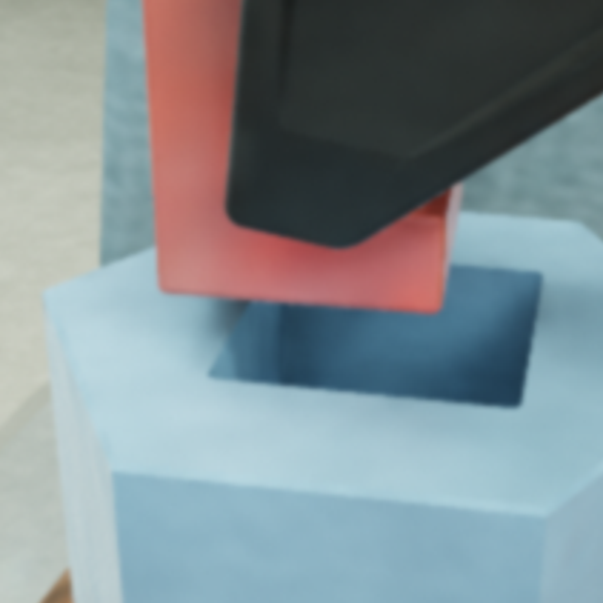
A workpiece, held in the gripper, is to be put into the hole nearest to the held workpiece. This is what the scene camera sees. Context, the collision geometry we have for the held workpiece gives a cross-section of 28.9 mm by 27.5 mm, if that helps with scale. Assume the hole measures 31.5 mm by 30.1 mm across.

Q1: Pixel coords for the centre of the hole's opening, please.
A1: (388, 320)

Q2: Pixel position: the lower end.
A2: (321, 247)

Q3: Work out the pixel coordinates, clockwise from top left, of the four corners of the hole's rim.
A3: (281, 248), (543, 272), (520, 409), (205, 378)

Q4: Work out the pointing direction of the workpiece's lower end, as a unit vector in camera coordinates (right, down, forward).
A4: [-0.05, 0.88, 0.48]

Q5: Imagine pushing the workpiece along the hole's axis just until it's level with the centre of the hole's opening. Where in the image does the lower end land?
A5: (321, 297)

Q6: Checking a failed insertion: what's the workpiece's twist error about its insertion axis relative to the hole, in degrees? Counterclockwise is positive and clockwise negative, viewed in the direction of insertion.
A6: 3°

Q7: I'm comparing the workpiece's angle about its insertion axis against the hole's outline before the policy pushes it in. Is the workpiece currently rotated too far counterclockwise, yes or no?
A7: Yes.

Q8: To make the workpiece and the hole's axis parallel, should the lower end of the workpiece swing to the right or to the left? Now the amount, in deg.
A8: 0 degrees

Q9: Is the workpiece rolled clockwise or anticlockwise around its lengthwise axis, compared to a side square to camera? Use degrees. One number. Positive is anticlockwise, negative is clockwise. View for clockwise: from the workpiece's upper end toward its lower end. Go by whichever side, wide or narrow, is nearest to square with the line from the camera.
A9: -9

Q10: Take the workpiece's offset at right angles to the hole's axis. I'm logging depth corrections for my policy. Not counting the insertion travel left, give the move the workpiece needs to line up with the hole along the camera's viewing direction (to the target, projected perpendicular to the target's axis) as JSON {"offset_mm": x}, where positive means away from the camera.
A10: {"offset_mm": -5.3}

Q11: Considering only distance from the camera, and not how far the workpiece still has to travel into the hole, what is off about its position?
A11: It is too far from the camera

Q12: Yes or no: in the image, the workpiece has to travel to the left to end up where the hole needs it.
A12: No

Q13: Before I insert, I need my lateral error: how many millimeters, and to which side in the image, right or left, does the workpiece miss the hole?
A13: 7.1 mm, left
